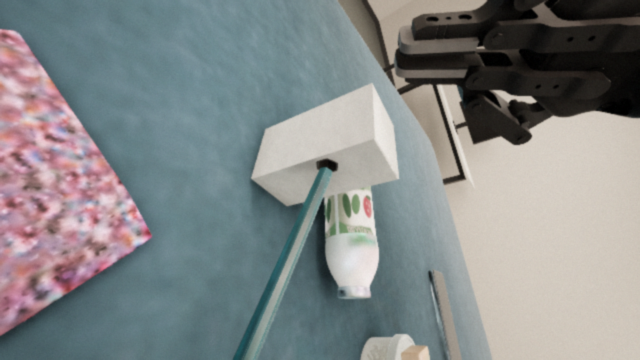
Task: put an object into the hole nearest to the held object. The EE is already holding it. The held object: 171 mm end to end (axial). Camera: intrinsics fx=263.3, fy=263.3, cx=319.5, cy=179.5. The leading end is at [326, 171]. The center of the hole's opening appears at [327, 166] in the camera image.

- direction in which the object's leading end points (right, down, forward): [0.31, -0.71, 0.63]
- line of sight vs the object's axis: 49°
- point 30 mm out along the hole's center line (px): [322, 215]
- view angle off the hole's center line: 52°
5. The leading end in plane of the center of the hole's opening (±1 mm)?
no
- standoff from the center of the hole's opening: 6 mm
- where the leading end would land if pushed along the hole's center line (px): [327, 163]
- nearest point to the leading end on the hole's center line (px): [326, 174]
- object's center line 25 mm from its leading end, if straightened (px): [322, 214]
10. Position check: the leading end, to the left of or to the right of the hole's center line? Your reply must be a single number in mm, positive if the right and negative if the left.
0
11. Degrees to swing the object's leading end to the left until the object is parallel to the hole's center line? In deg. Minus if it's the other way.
14
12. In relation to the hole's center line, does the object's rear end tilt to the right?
no
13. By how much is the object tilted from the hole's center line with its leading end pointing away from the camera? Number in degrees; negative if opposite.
5
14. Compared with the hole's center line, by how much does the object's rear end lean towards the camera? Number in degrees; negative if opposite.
5
